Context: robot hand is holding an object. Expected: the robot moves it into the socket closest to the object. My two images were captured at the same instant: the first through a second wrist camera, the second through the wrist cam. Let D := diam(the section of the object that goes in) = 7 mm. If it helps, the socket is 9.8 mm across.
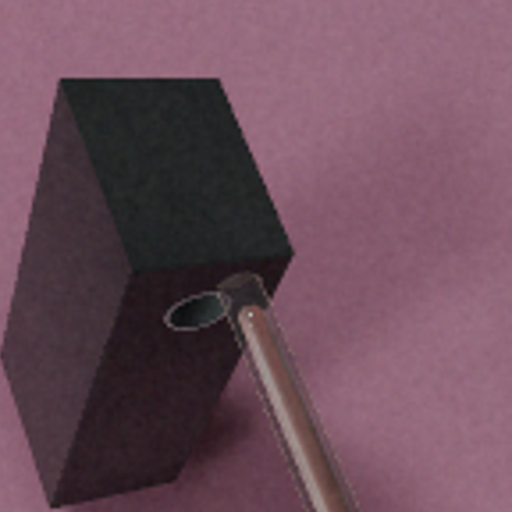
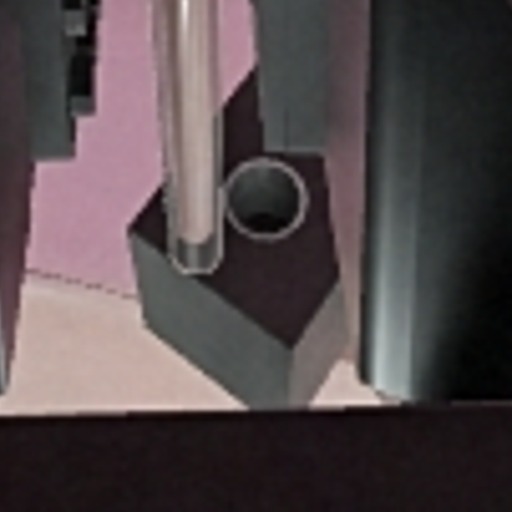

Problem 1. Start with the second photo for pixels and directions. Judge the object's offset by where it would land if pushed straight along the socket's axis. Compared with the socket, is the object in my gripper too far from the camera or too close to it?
It's too close to the camera.
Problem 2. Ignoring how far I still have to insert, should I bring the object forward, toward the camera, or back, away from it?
I should bring it back.
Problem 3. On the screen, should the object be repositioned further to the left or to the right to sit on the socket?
It should be repositioned further to the right.
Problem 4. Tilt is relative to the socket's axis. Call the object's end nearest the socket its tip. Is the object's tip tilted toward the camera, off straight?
Yes.
